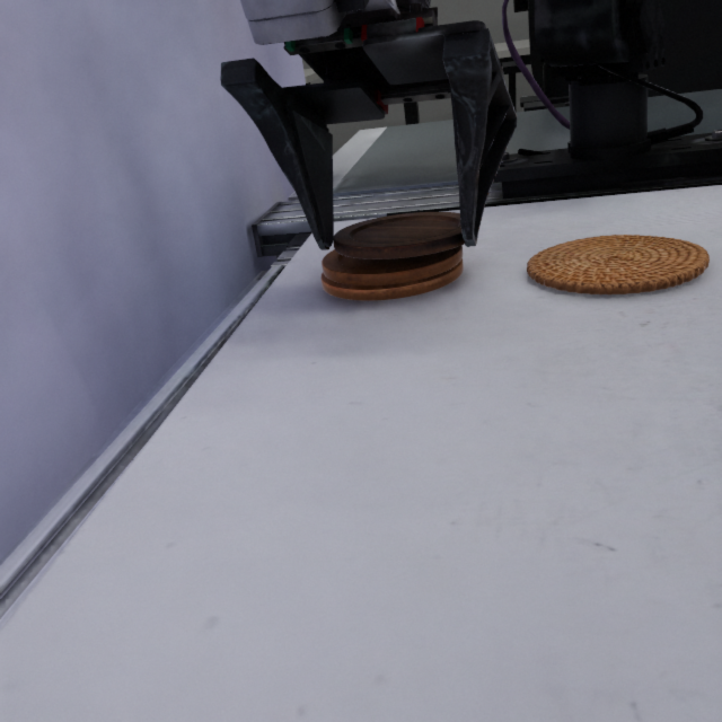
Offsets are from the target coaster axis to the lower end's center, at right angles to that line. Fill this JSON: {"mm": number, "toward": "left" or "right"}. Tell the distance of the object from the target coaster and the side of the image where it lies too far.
{"mm": 10, "toward": "right"}

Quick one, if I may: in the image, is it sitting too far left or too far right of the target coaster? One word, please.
right

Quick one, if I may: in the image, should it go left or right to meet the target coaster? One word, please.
left
